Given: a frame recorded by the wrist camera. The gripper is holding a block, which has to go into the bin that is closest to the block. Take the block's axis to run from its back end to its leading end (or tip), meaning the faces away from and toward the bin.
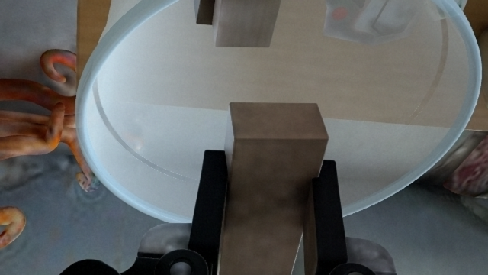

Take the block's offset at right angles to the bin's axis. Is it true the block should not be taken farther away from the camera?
Yes
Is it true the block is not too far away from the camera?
No
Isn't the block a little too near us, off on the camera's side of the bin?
No
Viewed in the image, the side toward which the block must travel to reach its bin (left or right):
Right
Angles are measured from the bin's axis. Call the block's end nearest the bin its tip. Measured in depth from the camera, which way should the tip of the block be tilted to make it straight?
Toward the camera
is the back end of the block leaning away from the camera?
no
